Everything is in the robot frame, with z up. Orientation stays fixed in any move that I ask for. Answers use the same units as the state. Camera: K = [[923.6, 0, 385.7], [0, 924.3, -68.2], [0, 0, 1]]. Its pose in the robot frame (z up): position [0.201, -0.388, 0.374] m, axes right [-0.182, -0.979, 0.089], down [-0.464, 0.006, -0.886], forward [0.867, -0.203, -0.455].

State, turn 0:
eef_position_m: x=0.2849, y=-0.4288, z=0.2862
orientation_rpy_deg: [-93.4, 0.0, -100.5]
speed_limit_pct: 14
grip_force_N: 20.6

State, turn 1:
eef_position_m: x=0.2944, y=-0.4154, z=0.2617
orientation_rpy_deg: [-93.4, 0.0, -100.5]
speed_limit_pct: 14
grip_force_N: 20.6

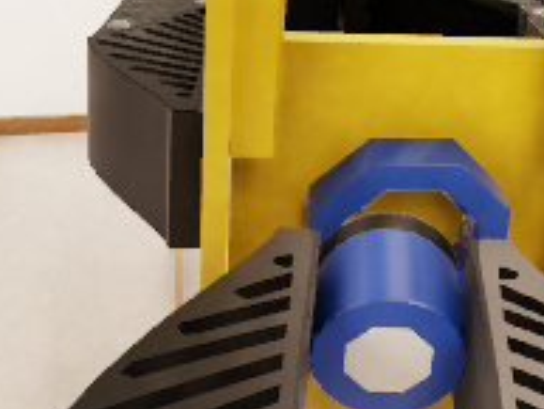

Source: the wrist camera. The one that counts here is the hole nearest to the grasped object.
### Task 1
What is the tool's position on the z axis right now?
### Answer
0.2617

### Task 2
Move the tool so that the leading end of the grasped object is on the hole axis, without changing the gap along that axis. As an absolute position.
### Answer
x=0.2929, y=-0.4219, z=0.2500

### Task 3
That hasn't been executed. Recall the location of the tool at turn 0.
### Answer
x=0.2849, y=-0.4288, z=0.2862
